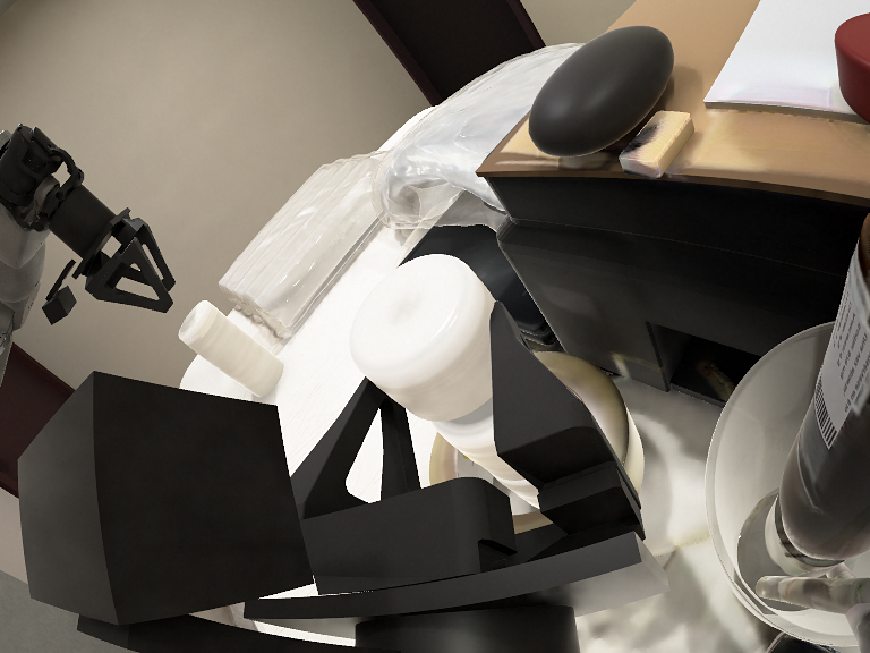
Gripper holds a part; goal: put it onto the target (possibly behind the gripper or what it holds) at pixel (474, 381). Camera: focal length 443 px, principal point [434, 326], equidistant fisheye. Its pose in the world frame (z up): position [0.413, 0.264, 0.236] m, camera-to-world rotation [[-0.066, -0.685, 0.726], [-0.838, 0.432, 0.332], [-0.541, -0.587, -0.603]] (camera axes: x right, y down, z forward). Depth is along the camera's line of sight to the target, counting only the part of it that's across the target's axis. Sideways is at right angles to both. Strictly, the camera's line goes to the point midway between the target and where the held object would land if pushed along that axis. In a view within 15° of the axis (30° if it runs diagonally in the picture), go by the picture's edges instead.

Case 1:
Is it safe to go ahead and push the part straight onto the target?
No. Swing the part's top 2.8 deg farther from the camera, pivoting on its leading end. Then slide it straight on.
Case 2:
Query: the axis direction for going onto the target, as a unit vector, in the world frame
[0.00, 0.00, -1.00]
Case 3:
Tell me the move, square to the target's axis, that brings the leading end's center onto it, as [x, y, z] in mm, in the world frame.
[0.2, 0.2, 0.0]
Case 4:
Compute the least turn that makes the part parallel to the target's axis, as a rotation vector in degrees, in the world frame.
[-1, 3, 0]
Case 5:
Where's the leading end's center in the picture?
[453, 359]
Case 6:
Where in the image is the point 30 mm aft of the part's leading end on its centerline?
[410, 315]
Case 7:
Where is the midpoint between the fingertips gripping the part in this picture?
[440, 344]
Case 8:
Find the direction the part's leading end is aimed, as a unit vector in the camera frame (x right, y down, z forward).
[0.53, 0.56, 0.64]
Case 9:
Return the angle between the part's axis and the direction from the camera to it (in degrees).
45.4 deg
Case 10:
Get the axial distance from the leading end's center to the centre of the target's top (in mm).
17.7 mm
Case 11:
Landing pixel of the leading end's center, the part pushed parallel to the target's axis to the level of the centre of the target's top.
[475, 381]
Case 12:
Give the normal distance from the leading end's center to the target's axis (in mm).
0.2 mm
